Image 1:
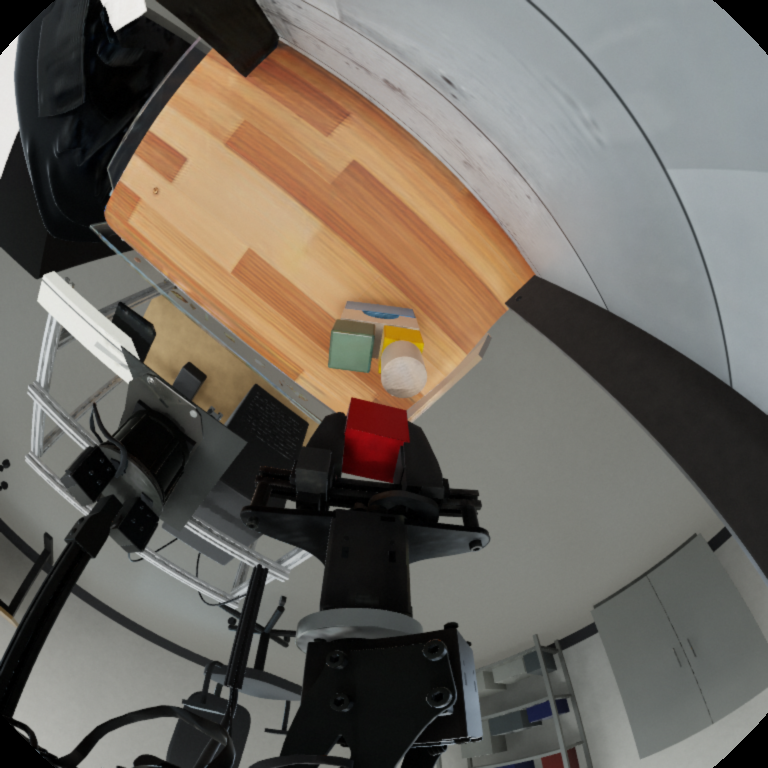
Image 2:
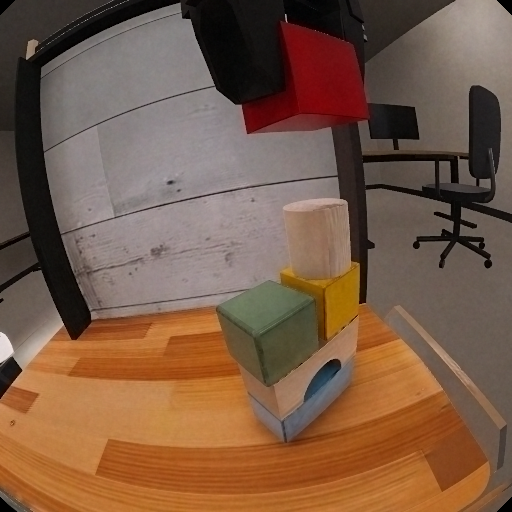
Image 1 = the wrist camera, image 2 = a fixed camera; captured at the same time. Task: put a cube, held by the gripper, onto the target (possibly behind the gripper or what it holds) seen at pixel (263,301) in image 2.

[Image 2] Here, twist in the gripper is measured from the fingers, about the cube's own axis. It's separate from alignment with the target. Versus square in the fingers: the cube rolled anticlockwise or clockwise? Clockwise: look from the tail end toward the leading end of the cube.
clockwise

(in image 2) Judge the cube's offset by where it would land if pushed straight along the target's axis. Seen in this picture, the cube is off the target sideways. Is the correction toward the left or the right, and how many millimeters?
Toward the left, 24.3 mm

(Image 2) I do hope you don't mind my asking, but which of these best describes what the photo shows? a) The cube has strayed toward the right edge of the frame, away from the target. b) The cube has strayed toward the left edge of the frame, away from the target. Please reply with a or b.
a

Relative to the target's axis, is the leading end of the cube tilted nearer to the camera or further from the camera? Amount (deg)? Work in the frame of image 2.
0.6 degrees further

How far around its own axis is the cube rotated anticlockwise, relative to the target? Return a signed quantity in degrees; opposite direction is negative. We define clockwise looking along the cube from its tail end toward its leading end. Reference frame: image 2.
-7.3

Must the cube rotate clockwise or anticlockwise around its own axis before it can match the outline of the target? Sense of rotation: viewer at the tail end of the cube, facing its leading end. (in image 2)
anticlockwise
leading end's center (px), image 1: x=372, y=424
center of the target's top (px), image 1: x=350, y=352
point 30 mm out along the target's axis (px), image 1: x=346, y=371
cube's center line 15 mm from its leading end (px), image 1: x=371, y=440
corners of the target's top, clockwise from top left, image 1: x=330, y=330, x=375, y=336, x=369, y=374, x=327, y=368
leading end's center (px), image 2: x=308, y=124
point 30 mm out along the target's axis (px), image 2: x=250, y=226
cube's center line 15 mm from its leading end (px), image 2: x=300, y=82
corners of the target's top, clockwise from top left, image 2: x=213, y=304, x=269, y=277, x=317, y=295, x=255, y=335
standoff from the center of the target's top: 61.7 mm
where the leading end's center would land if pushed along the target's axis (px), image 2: x=325, y=292
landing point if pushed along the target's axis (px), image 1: x=374, y=376

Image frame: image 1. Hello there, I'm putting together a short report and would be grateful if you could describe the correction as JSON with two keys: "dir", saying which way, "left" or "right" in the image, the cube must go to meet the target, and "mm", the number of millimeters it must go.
{"dir": "left", "mm": 18.3}

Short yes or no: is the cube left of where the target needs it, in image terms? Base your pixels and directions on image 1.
No

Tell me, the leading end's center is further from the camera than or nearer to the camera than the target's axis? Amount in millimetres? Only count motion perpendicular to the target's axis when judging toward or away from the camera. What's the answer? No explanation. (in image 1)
16.0 mm further

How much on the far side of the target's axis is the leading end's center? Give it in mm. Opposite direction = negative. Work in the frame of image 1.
16.0
